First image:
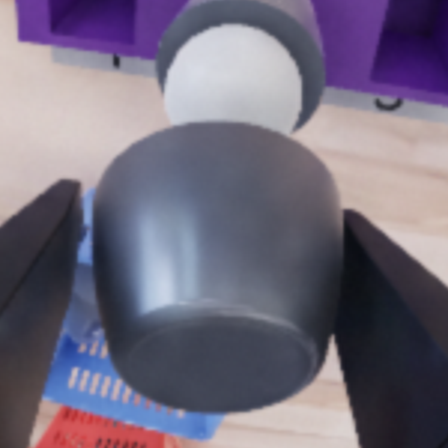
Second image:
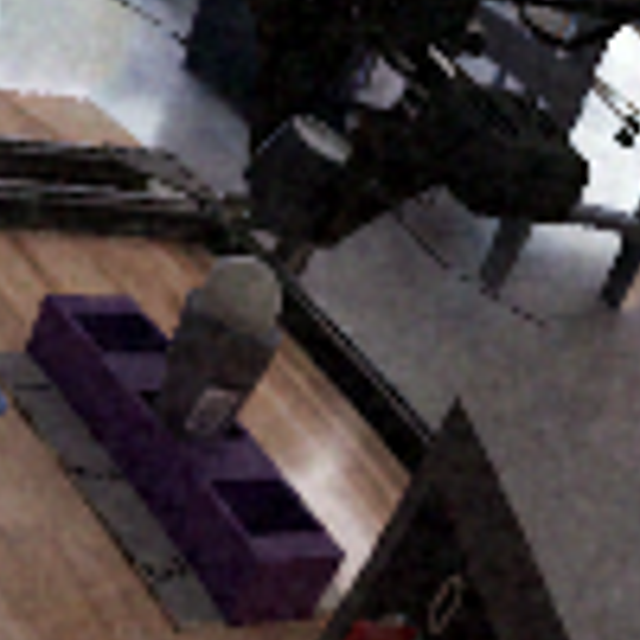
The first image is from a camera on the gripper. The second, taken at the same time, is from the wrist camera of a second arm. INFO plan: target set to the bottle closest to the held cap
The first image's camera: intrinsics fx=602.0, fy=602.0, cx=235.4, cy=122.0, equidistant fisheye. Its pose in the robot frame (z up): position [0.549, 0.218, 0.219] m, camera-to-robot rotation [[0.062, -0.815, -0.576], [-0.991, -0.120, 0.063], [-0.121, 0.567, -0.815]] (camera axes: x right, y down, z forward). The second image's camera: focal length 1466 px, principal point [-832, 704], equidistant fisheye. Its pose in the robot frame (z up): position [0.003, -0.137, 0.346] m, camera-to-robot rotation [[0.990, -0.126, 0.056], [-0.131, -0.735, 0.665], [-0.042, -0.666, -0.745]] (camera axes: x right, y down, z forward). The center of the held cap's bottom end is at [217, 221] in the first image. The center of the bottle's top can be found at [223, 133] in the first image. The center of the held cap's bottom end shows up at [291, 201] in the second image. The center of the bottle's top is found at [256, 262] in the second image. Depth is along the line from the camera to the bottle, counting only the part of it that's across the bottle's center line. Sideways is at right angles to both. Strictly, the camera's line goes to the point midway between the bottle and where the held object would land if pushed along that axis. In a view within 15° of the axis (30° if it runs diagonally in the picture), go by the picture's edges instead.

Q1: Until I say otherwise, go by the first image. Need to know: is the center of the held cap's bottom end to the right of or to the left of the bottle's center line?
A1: right
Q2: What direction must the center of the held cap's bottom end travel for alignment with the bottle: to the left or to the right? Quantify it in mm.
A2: 2.6 mm left
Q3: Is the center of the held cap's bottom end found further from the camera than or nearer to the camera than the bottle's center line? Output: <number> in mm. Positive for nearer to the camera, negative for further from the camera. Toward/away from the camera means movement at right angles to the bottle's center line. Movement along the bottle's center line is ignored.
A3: 3.2
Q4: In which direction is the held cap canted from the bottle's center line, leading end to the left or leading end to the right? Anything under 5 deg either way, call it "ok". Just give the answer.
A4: left
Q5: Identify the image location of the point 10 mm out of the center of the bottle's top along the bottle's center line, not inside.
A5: [216, 161]
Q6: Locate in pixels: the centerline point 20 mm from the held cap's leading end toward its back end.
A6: [218, 310]
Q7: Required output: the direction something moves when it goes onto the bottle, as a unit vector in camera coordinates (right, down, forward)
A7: [0.12, -0.57, 0.81]
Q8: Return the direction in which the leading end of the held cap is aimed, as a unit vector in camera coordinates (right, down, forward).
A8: [-0.03, -0.58, 0.81]
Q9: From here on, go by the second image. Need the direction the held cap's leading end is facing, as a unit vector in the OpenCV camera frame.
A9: [0.02, 0.55, 0.84]
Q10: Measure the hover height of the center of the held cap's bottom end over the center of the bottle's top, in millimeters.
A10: 30.6
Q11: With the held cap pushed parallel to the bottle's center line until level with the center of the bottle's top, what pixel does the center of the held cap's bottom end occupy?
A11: [265, 267]
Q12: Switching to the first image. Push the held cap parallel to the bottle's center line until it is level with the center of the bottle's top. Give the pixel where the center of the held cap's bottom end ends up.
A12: [237, 124]
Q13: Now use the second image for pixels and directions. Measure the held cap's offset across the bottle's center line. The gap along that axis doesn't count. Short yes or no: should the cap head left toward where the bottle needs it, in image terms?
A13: Yes
